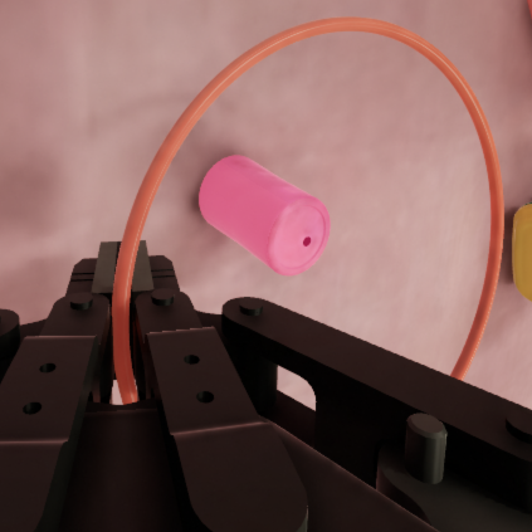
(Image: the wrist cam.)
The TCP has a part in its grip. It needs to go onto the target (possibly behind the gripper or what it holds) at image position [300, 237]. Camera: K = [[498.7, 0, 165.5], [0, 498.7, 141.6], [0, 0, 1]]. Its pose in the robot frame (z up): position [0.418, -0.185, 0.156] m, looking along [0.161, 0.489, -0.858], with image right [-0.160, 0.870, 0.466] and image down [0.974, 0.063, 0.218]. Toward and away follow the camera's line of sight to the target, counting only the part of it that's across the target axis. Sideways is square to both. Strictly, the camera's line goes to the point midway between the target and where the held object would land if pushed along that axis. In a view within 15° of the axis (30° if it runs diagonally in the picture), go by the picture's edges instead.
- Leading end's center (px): (344, 271)
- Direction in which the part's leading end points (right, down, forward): [-0.45, -0.09, 0.89]
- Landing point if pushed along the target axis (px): (296, 244)

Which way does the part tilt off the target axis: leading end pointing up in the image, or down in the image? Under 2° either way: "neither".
Down

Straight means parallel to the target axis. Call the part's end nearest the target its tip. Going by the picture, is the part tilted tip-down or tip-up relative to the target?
tip-down

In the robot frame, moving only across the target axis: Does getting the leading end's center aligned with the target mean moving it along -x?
Yes

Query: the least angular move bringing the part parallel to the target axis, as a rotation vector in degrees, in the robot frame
[-2, 7, 0]

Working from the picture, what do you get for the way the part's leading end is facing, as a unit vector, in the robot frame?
[0.12, 0.04, -0.99]

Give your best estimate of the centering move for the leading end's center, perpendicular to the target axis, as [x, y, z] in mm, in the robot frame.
[-2.3, 1.1, 0.0]

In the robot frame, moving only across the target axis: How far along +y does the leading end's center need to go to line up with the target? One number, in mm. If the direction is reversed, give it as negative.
1.1

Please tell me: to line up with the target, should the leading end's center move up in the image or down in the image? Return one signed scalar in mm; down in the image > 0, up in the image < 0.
-2.6

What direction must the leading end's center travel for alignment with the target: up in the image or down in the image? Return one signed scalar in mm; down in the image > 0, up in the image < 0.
-2.6

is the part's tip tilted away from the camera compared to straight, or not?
yes
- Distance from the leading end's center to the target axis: 2.6 mm
